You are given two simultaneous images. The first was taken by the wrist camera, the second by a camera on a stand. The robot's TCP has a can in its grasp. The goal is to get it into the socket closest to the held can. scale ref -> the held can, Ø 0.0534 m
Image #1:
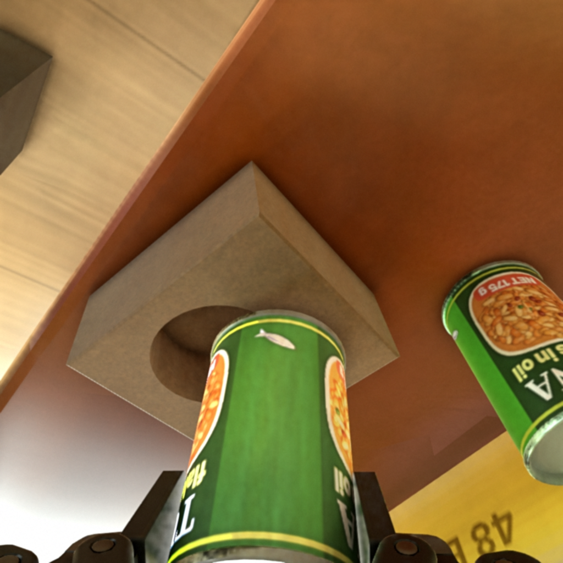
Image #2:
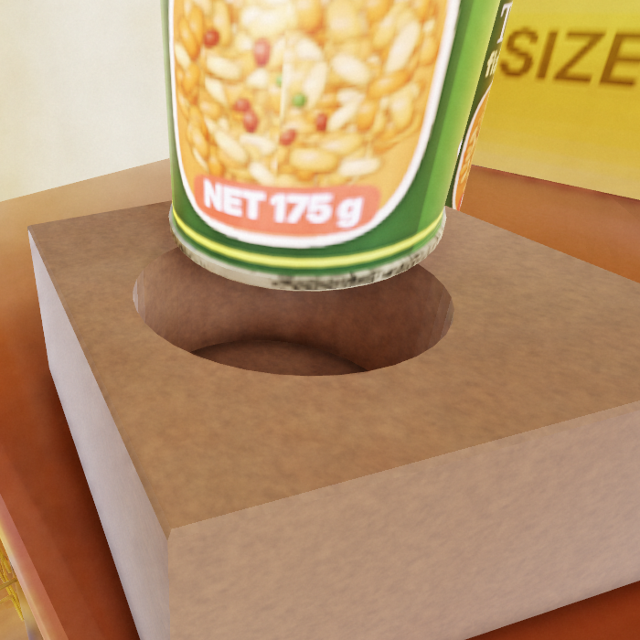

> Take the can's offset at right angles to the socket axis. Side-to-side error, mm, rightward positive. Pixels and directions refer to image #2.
1.6 mm

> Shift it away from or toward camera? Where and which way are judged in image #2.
Toward

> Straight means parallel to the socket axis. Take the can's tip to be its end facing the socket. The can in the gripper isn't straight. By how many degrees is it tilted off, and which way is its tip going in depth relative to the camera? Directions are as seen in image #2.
9°, tip away from the camera
